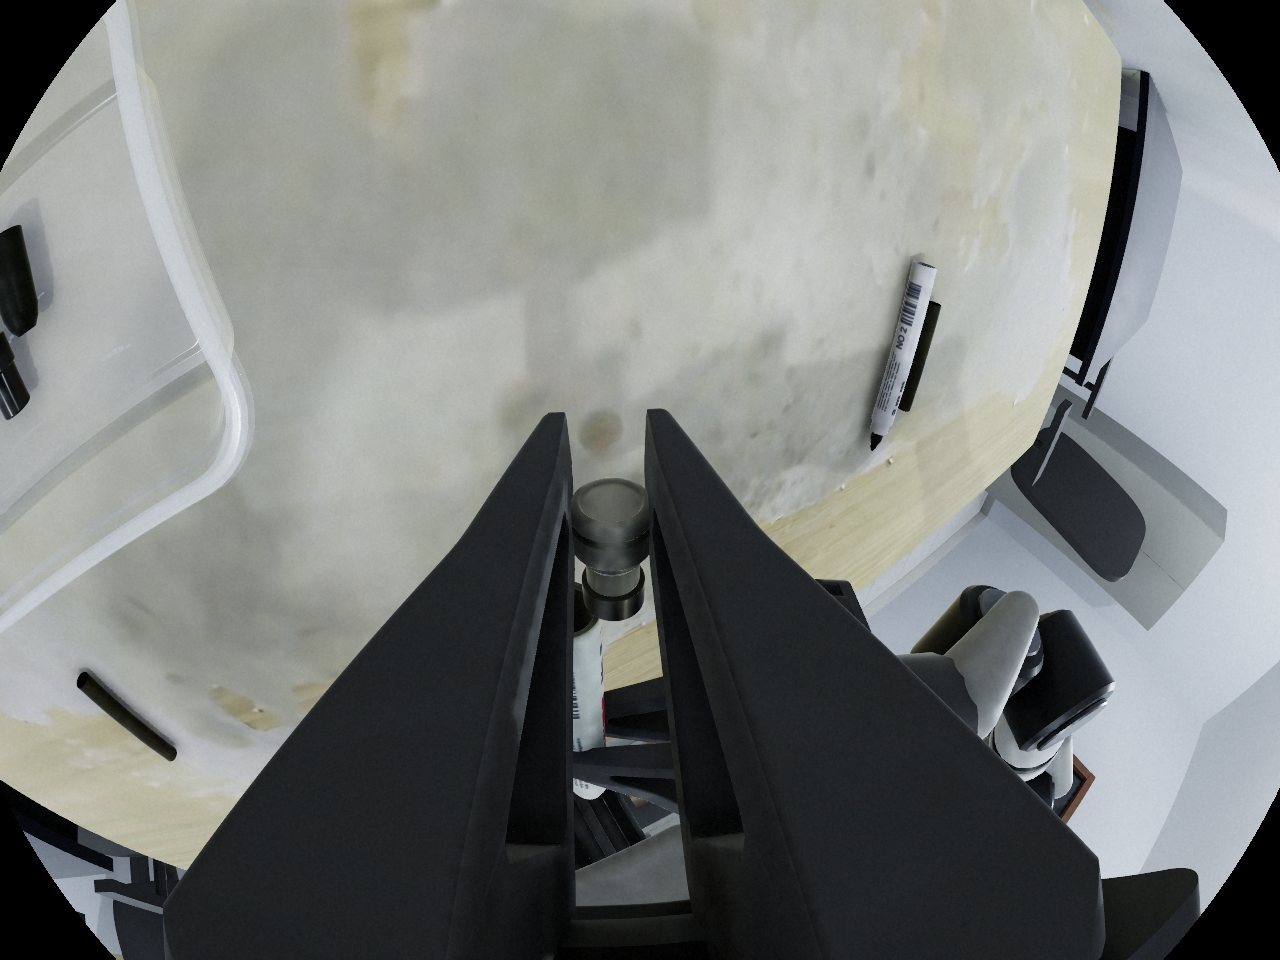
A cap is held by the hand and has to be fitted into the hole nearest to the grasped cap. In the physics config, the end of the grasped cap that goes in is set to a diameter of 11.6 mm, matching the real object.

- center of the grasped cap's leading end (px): (613, 598)
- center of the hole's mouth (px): (564, 608)
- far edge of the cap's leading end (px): (611, 575)
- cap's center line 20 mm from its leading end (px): (611, 521)
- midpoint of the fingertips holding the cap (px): (607, 438)
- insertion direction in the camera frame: [-0.04, 0.79, 0.61]
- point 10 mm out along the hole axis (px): (560, 575)
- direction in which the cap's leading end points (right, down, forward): [-0.02, 0.79, 0.61]
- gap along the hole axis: 2.8 mm
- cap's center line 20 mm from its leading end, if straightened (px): (614, 521)
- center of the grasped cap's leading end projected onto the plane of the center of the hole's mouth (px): (613, 607)
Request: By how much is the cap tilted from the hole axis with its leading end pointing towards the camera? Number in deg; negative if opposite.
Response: 1
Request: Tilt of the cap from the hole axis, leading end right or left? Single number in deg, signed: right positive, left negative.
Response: 1
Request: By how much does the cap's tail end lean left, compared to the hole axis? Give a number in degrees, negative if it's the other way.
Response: 1
